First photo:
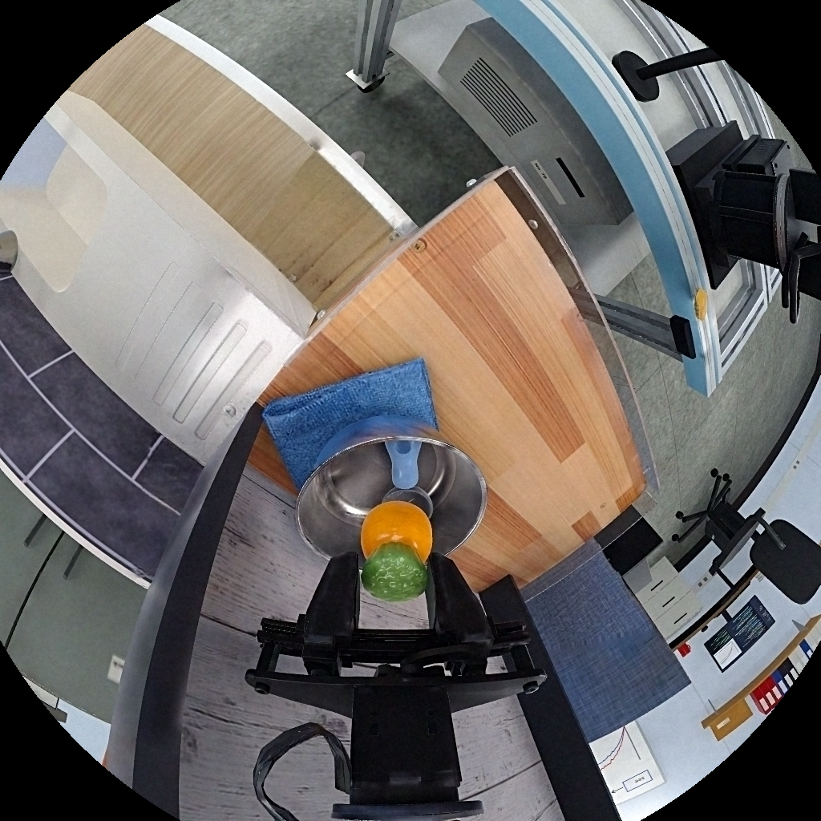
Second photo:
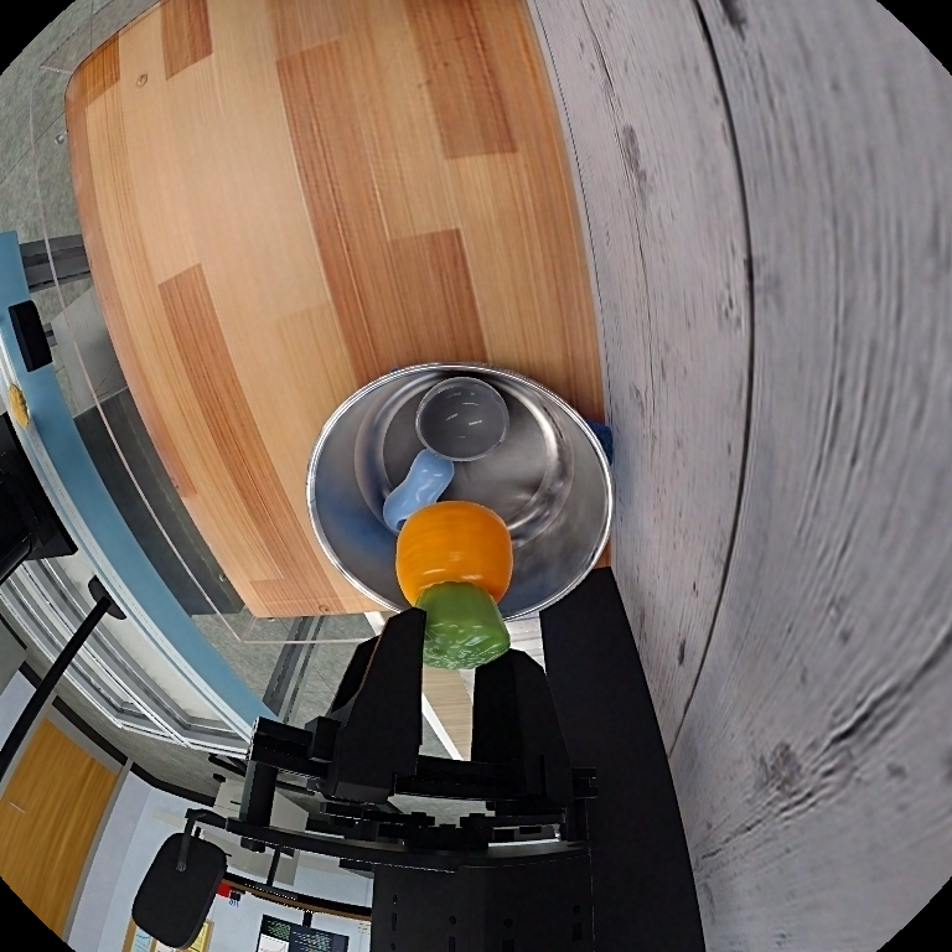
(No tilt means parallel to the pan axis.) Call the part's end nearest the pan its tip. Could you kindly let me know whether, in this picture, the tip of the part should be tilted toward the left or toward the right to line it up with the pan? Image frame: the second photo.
The tip should be tilted toward the right.
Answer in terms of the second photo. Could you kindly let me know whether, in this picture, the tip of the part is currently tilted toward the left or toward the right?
The tip is tilted toward the left.
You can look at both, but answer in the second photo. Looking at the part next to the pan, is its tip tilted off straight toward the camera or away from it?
Its tip is tilted off toward the camera.
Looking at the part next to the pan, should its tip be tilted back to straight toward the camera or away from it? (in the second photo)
Its tip should be tilted back away from the camera.
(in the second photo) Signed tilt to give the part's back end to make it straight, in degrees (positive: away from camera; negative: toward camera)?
-13°
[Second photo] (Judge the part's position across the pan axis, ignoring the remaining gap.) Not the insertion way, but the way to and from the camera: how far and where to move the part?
0.9 mm closer to the camera
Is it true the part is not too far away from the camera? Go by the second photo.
No
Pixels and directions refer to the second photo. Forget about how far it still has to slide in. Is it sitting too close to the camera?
No
